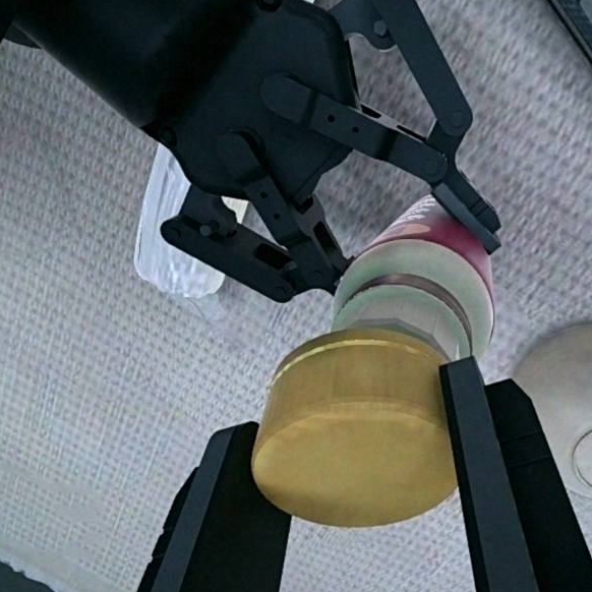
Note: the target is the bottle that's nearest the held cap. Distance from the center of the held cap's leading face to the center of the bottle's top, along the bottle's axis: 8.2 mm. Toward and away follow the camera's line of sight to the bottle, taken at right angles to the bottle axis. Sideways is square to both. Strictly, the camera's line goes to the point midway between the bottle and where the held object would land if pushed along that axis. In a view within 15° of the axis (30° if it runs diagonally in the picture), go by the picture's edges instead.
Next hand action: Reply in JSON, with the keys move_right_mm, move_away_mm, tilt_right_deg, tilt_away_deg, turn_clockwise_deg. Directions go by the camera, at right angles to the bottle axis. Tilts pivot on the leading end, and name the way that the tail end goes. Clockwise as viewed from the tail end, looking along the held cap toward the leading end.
{"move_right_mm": 3.3, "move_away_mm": 0.7, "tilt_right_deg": -16, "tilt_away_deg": -10, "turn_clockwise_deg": 0}
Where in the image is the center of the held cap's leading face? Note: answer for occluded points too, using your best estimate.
[365, 396]
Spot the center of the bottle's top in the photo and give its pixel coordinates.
[386, 383]
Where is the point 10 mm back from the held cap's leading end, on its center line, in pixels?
[363, 437]
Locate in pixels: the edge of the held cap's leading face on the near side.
[397, 331]
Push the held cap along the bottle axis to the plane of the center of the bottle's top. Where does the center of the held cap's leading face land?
[375, 375]
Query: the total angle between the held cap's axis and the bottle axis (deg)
19
